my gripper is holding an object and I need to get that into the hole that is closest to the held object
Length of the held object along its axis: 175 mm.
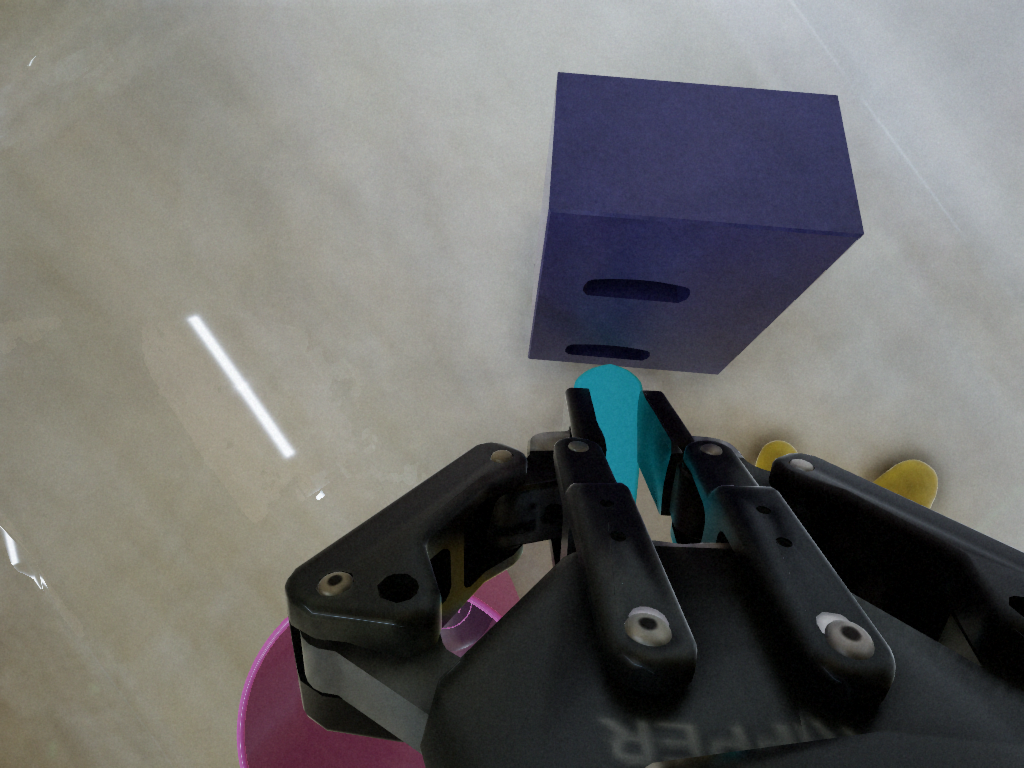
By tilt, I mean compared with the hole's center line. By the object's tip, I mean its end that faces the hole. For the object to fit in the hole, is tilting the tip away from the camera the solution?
Yes

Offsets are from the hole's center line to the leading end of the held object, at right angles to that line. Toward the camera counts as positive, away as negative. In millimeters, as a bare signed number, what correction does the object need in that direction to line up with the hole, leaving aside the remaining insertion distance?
3.8

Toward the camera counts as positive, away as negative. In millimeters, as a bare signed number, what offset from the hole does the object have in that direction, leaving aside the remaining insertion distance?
-3.8

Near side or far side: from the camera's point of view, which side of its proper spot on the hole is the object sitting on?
Far side
